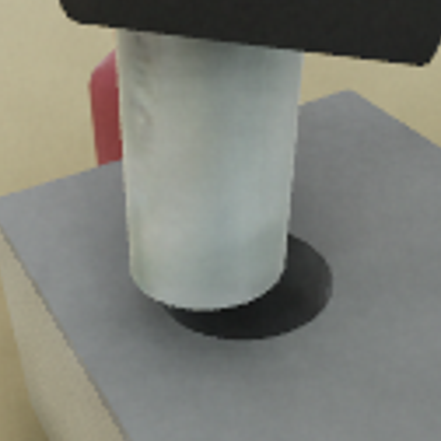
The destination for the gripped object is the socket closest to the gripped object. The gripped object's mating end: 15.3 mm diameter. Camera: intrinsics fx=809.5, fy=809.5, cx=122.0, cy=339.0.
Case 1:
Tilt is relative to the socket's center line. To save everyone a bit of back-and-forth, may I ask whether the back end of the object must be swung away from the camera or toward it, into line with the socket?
Toward
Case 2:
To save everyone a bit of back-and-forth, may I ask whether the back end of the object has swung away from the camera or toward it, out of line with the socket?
Away
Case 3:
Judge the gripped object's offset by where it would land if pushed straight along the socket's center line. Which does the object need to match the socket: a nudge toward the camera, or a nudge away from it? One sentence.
It needs a nudge away from the camera.
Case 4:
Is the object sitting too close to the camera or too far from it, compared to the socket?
Too close
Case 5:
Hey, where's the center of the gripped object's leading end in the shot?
(206, 274)
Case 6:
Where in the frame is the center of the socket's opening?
(241, 278)
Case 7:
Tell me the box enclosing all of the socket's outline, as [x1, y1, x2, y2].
[153, 225, 333, 339]
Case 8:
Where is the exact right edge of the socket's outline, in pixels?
(333, 277)
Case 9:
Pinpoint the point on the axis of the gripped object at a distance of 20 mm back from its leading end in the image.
(206, 79)
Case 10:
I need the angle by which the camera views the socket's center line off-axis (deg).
51 degrees
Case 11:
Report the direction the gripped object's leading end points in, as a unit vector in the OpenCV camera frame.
[0.07, 0.76, 0.65]
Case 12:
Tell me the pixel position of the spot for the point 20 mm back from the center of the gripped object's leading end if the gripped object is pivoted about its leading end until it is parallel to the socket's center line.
(203, 84)
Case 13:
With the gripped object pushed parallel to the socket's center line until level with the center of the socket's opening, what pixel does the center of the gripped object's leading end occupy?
(207, 294)
